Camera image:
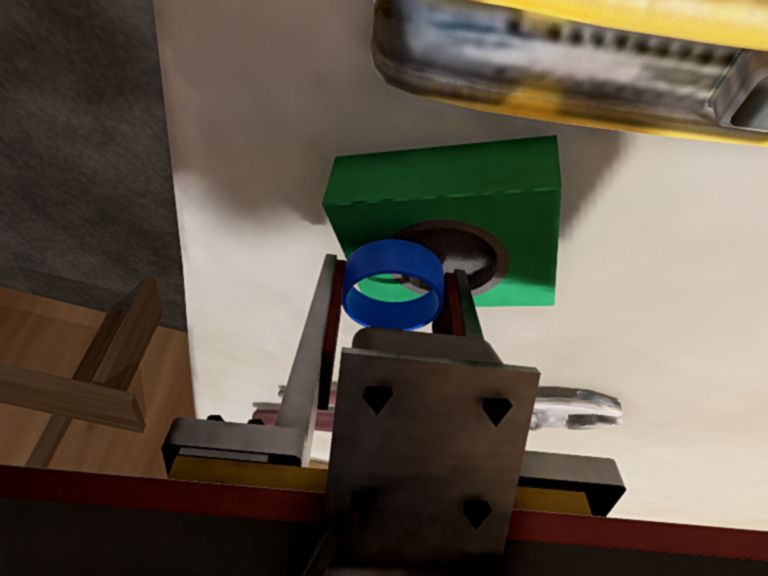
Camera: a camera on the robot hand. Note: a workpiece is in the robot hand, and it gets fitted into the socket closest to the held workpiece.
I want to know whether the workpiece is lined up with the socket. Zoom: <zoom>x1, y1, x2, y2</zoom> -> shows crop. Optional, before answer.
<zoom>260, 40, 580, 360</zoom>
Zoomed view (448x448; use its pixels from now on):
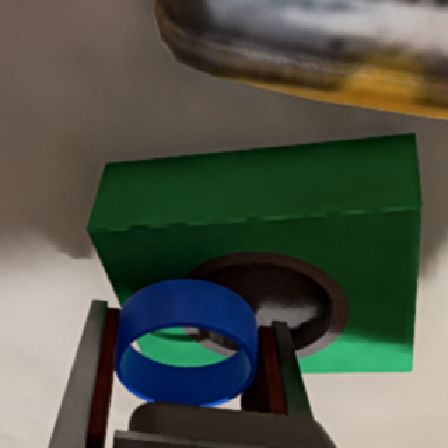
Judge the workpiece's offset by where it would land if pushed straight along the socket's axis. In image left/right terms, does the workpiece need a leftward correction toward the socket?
No
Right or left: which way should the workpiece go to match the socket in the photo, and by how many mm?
Right, 16.6 mm
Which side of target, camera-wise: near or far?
Near.
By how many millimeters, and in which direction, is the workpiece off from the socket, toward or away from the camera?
1.2 mm toward the camera
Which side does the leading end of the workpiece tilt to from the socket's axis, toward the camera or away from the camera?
Away
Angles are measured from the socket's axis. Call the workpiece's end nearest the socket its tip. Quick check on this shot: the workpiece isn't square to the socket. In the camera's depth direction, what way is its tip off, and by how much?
Away from the camera, 3.8°
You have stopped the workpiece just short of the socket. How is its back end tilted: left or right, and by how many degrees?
Right, 5.7°
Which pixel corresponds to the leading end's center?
(186, 328)
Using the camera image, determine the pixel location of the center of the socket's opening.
(259, 312)
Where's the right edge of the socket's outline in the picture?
(332, 321)
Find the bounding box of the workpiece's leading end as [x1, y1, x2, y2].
[116, 278, 257, 370]
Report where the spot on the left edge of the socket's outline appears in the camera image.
(186, 303)
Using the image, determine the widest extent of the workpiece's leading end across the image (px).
141
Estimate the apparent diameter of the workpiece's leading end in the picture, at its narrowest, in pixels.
92
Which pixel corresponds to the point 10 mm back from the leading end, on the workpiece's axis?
(185, 361)
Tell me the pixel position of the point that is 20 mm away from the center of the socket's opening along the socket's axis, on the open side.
(252, 381)
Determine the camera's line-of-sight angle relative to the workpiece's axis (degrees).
49.2
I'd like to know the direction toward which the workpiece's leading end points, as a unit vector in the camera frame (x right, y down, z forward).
[0.04, -0.77, 0.63]
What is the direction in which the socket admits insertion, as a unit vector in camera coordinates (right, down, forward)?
[0.14, -0.81, 0.58]
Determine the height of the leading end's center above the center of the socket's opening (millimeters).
8.2
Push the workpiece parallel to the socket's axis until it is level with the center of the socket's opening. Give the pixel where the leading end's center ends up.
(190, 301)
